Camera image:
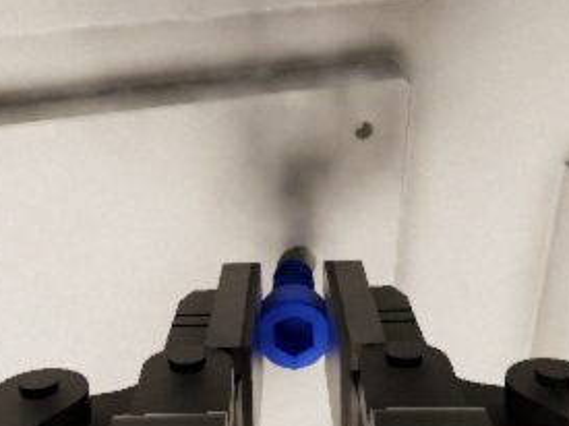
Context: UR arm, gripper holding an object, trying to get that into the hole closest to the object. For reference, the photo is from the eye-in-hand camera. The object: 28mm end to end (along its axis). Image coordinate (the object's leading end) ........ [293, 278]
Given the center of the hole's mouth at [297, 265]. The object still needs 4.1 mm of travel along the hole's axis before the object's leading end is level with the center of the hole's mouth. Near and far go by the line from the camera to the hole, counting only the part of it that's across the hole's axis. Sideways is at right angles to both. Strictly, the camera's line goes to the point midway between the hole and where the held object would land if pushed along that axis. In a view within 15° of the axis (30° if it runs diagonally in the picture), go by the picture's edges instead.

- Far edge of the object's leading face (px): [301, 296]
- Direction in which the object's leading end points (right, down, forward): [0.01, -0.20, 0.98]
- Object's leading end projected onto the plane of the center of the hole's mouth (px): [286, 266]
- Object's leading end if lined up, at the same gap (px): [303, 276]
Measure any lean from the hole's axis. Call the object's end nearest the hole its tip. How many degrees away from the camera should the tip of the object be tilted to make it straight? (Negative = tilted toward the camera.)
-23°
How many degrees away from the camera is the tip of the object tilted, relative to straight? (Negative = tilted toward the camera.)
23°
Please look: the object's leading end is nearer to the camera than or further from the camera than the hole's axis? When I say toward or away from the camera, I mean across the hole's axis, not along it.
Nearer
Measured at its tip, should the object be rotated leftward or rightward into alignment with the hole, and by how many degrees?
Leftward, 9°
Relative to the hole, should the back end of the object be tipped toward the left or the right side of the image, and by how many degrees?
Toward the right side, 9 degrees
